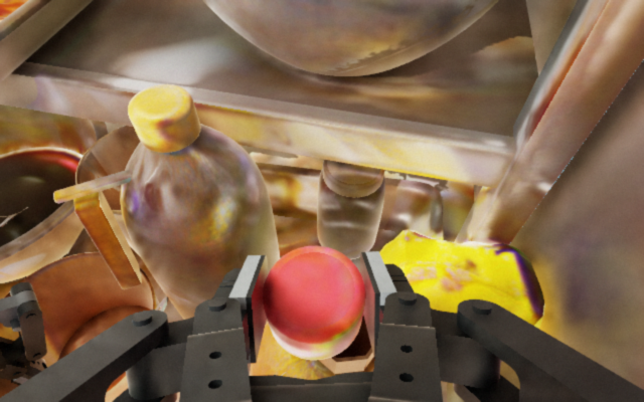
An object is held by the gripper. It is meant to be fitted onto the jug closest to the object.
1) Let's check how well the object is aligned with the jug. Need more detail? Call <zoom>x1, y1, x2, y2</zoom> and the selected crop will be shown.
<zoom>220, 172, 450, 402</zoom>
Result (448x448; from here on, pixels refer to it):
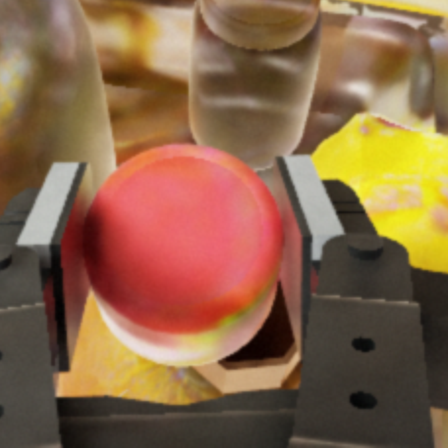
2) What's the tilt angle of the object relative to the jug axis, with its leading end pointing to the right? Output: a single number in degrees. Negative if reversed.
0.3
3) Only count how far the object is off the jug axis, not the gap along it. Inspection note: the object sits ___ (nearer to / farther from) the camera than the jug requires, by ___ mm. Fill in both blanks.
Farther from, 0.9 mm
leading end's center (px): (185, 274)
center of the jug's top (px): (247, 295)
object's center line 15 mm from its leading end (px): (184, 243)
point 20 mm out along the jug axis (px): (253, 255)
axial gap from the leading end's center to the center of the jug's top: 6.2 mm
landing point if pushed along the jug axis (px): (185, 285)
